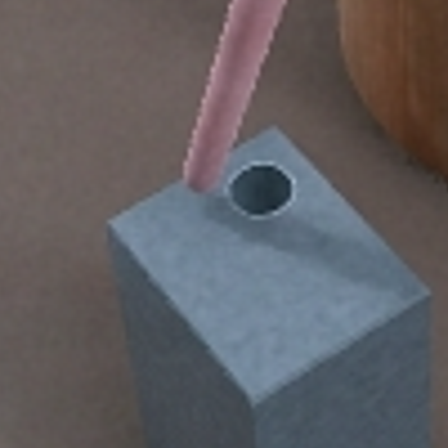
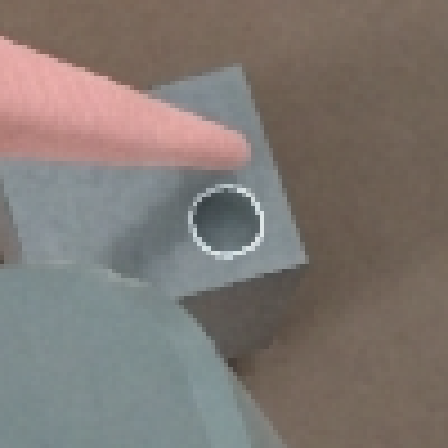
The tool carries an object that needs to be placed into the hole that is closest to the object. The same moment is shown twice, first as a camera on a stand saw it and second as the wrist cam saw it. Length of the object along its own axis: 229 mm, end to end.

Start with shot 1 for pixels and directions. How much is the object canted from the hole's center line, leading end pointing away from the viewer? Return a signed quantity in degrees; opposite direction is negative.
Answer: +8
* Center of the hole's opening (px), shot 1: (261, 189)
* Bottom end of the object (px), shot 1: (198, 185)
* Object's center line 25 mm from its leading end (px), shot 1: (238, 62)
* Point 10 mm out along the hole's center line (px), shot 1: (256, 134)
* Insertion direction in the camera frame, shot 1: [0.06, 0.72, 0.69]
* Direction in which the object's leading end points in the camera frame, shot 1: [-0.19, 0.63, 0.76]
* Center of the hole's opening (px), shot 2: (226, 220)
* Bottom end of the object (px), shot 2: (234, 151)
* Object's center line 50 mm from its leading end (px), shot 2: (165, 136)
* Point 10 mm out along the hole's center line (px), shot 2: (232, 201)
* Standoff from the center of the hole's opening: 3.0 mm
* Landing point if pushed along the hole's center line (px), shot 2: (232, 157)
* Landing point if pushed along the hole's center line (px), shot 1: (200, 201)

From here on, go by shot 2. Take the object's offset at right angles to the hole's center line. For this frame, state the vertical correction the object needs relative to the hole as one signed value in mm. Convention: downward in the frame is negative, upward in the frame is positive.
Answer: -7.2 mm
